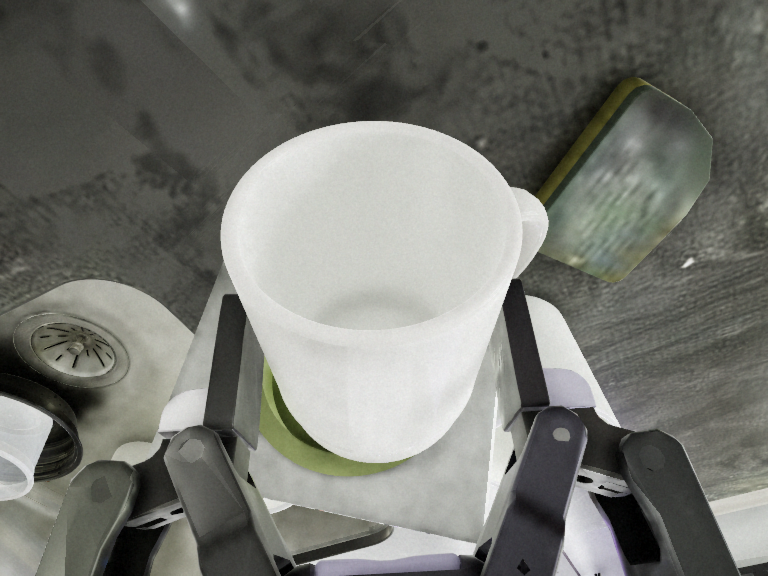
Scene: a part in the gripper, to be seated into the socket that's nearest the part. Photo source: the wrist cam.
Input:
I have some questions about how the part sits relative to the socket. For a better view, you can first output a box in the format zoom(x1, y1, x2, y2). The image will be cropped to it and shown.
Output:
zoom(90, 140, 520, 570)
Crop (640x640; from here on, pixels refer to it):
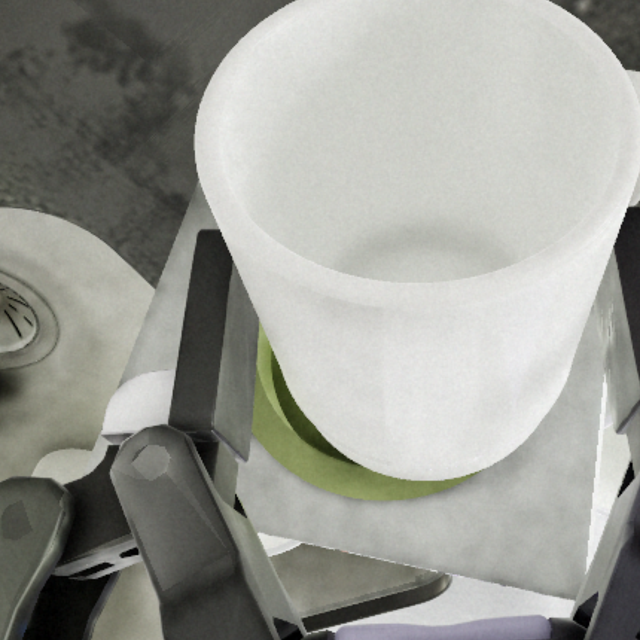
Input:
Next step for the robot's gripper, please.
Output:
Swing the part's tail end 2 degrees left and 8 degrees toward the camera, pivoting on its leading end. Move the part 9 mm left and 9 mm away from the camera. Then push it straight in.
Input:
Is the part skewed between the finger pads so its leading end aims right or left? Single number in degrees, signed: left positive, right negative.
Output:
1
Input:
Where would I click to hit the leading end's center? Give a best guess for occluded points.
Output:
[427, 348]
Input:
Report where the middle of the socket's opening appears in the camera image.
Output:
[389, 326]
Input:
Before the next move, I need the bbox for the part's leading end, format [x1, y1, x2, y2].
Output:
[295, 239, 558, 481]
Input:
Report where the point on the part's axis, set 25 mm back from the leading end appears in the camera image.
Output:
[425, 299]
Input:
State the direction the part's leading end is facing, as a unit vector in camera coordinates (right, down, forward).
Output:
[0.00, 0.58, 0.82]
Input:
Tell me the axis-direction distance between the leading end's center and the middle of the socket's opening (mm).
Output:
5
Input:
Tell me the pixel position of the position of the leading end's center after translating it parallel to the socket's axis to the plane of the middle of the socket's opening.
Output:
[427, 354]
